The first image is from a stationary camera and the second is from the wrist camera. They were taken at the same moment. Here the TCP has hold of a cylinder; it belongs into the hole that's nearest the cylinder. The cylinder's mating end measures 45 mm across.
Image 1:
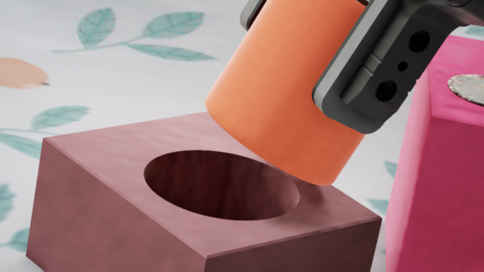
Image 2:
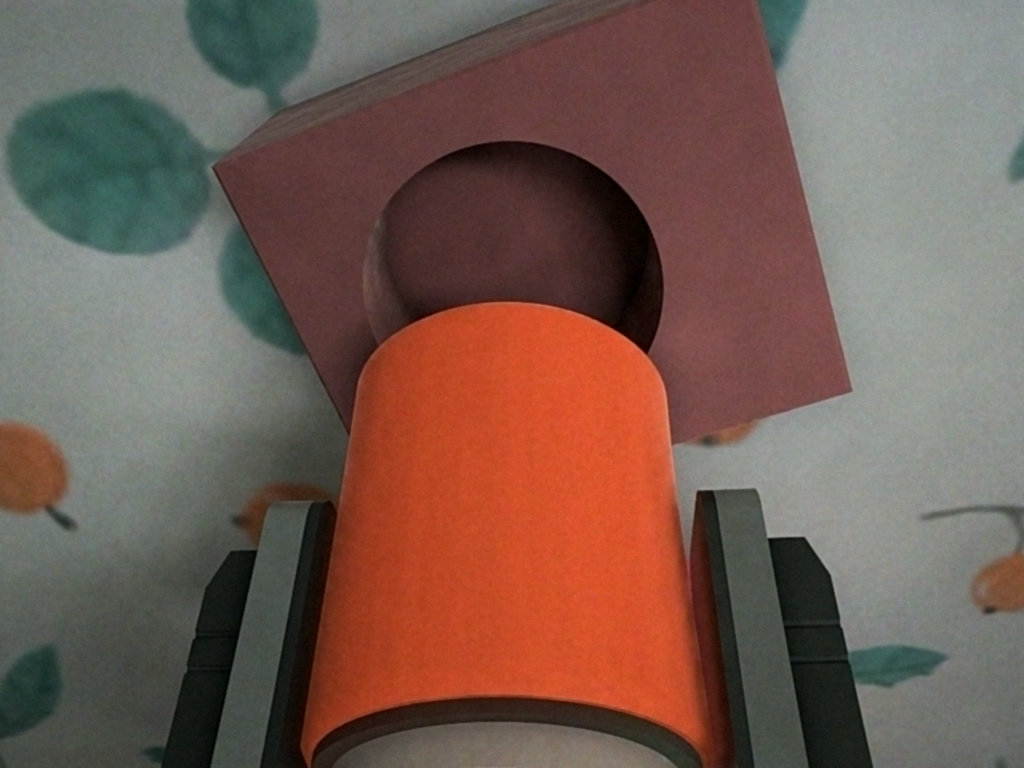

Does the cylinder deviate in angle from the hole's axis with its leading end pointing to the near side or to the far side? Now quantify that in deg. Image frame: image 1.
11 degrees to the near side
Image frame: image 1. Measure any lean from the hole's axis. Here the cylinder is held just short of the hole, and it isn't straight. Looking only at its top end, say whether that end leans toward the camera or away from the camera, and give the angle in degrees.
Away from the camera, 11°
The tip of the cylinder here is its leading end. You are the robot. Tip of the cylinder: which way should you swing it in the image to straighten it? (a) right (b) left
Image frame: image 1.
a
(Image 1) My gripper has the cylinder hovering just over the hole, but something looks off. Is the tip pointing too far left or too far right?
Too far left.
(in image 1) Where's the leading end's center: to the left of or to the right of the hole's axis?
Right
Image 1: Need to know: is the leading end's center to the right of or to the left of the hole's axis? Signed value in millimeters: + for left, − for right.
-11
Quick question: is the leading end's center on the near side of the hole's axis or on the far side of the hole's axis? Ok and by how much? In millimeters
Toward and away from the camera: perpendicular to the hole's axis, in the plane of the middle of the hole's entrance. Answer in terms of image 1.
5 mm to the far side
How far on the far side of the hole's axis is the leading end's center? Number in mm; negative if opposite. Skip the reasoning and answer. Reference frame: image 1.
5
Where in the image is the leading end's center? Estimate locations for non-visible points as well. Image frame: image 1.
(267,143)
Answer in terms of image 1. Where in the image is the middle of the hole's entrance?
(221,183)
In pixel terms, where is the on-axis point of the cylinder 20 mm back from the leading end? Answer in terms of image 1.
(305,86)
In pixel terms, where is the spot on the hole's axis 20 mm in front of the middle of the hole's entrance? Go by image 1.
(233,121)
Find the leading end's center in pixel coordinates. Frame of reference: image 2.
(512,405)
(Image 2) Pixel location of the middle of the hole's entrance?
(513,295)
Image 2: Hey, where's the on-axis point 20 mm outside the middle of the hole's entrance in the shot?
(509,351)
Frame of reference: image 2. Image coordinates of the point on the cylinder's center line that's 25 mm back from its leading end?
(508,562)
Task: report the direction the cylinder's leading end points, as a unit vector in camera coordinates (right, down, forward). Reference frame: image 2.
[0.02, -0.78, 0.63]
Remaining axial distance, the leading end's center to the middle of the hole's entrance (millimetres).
13 mm
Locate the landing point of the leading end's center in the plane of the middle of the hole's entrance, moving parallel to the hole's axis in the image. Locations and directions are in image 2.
(514,366)
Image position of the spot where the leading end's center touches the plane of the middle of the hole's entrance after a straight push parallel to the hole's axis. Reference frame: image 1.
(259,183)
